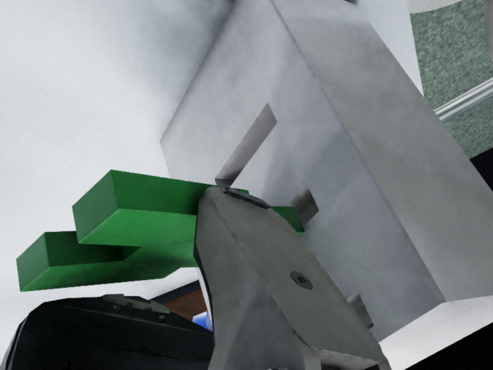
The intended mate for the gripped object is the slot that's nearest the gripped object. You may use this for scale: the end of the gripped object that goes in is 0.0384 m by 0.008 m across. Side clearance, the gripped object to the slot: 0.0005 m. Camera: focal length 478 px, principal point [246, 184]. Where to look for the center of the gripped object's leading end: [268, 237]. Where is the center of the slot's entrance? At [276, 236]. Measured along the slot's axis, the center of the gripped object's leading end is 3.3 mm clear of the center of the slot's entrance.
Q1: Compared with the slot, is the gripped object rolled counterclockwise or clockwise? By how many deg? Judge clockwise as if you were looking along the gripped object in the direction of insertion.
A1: 9 degrees clockwise
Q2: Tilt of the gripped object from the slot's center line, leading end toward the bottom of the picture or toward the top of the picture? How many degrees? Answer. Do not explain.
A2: 1 degree down
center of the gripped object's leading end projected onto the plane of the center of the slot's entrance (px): [277, 237]
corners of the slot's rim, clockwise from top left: [306, 184], [319, 210], [250, 281], [241, 256]
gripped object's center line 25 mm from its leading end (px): [205, 237]
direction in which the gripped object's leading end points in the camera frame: [0.68, 0.08, 0.73]
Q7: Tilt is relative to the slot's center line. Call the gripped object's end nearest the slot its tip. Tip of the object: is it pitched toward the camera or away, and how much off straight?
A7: Away, 13°
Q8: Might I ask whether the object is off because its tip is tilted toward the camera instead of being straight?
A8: No
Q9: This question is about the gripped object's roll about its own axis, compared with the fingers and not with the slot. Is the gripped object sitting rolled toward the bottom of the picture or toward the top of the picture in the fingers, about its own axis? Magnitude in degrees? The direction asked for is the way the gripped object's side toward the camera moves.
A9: 9 degrees down
